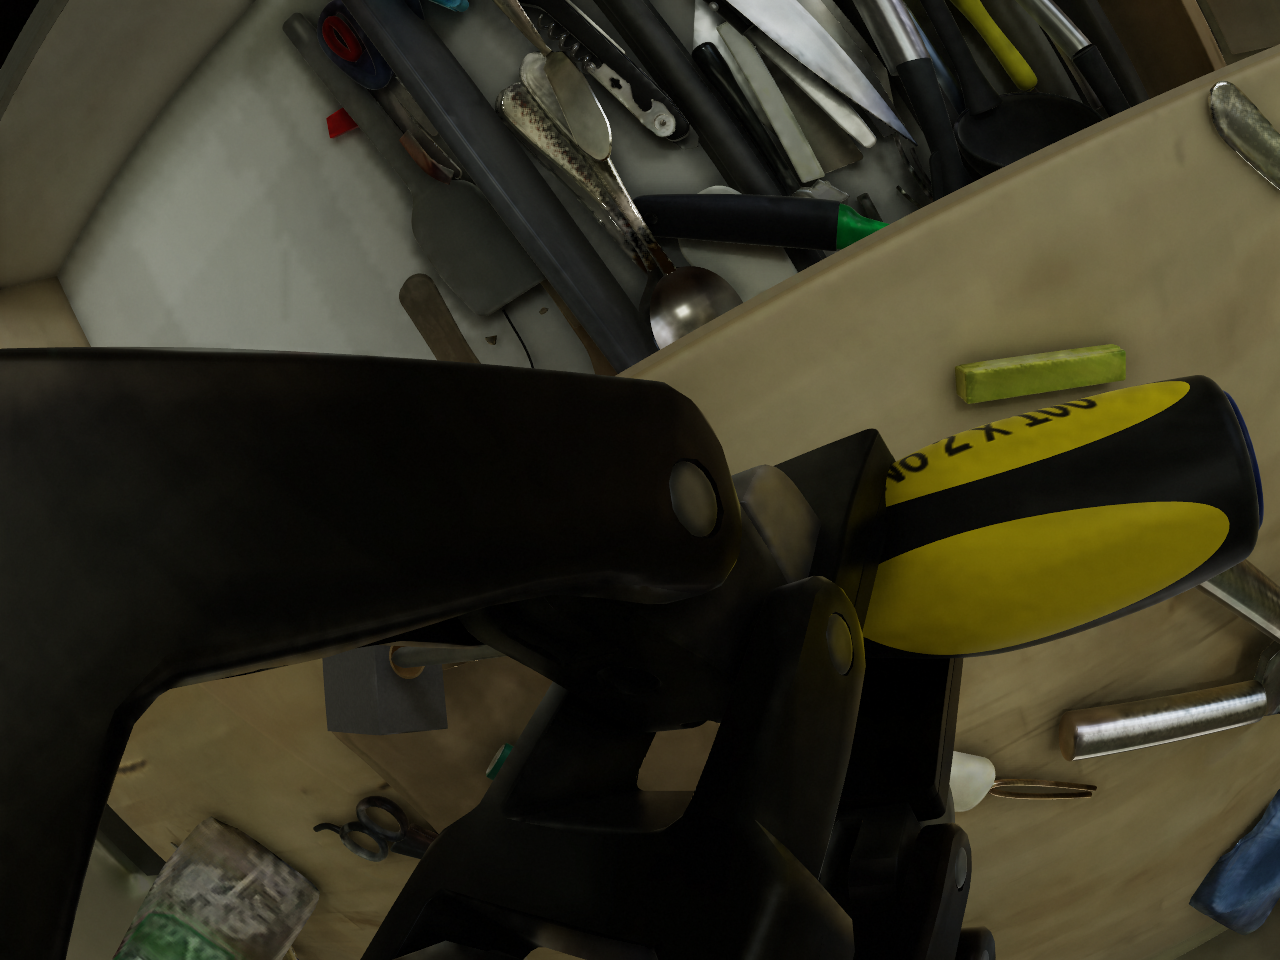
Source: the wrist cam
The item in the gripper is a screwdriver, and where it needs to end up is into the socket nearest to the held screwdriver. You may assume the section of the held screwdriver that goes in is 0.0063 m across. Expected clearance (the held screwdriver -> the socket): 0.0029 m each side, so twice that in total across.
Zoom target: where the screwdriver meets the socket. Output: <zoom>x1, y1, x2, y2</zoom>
<zoom>330, 630, 440, 740</zoom>
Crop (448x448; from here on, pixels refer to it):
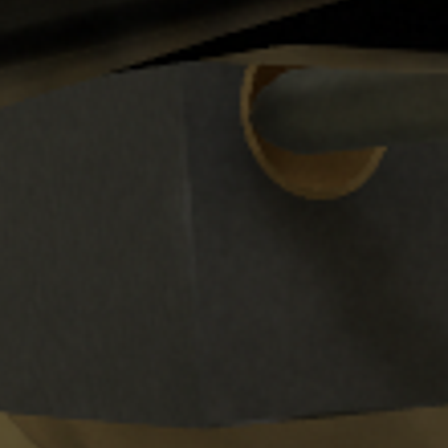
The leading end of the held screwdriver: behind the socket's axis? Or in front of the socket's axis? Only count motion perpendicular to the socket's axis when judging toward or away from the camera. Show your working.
Leading end at x=257, y=117, socket at x=316, y=110
Gap along the axis ≈ 1.6 mm
Pushed straight in, it lands at x=246, y=118
Its miss has a component of 70.8 px toward the viewer
Scale that way ≈ 10.97 px/mm
Offset = 70.8 / 10.97 = 6.5 mm
Final answer: In front
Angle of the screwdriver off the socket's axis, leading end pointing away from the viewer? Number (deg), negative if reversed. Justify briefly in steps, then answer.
Leading end at x=257, y=117
20 mm back along its center line: x=384, y=101
If it were straight, that would be at x=411, y=100
The difference has a component of 25.3 px toward the viewer
At about 11.82 px/mm, that's 25.3 / 11.82 = 2.1 mm
Its tail end leans asin(2.1 / 20) = 6° that way, so its leading end points away from the viewer
Final answer: 6
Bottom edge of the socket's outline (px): x=328, y=189
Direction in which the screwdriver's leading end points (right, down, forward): [-0.73, 0.28, 0.62]
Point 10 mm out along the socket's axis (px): x=390, y=102
